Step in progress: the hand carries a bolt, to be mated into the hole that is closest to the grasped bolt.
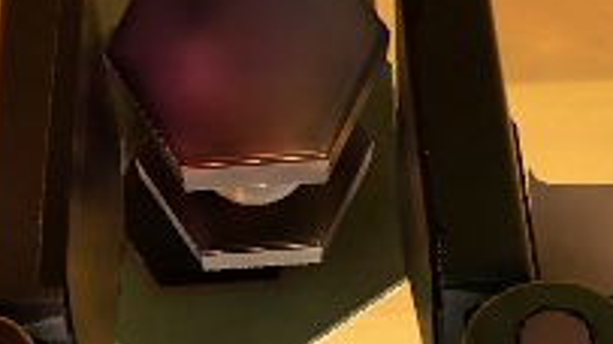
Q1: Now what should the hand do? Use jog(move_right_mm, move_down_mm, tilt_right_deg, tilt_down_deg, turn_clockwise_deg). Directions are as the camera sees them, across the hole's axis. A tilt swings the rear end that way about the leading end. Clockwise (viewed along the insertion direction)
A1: jog(-4.4, 0.8, 0, 6, 0)
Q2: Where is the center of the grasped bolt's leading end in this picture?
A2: [255, 170]
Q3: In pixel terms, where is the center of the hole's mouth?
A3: [212, 182]
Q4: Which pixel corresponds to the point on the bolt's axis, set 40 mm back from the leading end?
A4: [248, 66]
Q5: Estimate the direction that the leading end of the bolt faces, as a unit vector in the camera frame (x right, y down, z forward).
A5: [0.04, 0.25, 0.97]
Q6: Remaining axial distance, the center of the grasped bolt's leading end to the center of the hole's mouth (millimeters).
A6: Unclear from nearly end-on: about 0 to 8 mm. A side view would settle it.
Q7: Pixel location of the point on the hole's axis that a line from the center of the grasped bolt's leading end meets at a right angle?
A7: [211, 178]
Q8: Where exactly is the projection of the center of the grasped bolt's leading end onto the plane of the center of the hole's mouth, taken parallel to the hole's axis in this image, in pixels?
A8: [256, 174]
